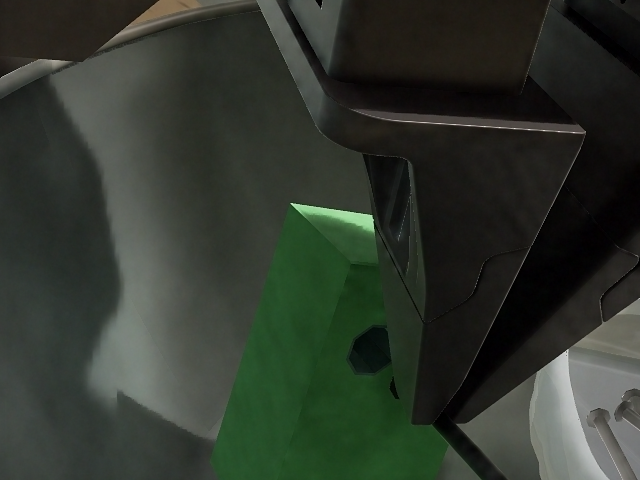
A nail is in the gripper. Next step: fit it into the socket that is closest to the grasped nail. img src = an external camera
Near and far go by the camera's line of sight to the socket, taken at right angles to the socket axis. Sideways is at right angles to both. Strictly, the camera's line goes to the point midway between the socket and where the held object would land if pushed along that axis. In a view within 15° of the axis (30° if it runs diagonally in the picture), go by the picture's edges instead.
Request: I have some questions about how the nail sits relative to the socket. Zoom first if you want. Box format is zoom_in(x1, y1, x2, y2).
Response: zoom_in(280, 270, 490, 480)
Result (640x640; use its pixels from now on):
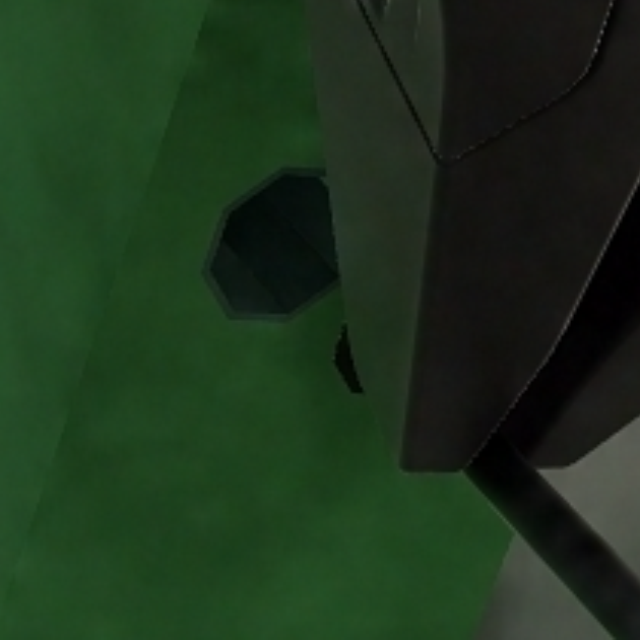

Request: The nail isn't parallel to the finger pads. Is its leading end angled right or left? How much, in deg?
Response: 0°

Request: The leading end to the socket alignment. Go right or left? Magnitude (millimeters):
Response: Left, 0.1 mm

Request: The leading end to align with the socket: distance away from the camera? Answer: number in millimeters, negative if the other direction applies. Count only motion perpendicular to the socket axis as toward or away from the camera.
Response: -0.2

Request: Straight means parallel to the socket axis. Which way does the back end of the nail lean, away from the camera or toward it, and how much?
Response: Toward the camera, 16 degrees.

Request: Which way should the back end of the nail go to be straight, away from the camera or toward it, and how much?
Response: Away from the camera, 16 degrees.

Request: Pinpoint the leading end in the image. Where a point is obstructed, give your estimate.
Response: (379, 344)

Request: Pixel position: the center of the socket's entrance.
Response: (285, 245)

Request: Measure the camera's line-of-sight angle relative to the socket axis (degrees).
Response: 43°

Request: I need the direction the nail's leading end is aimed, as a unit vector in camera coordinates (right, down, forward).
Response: [-0.26, -0.22, 0.94]

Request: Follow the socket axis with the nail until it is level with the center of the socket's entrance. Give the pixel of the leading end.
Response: (288, 245)
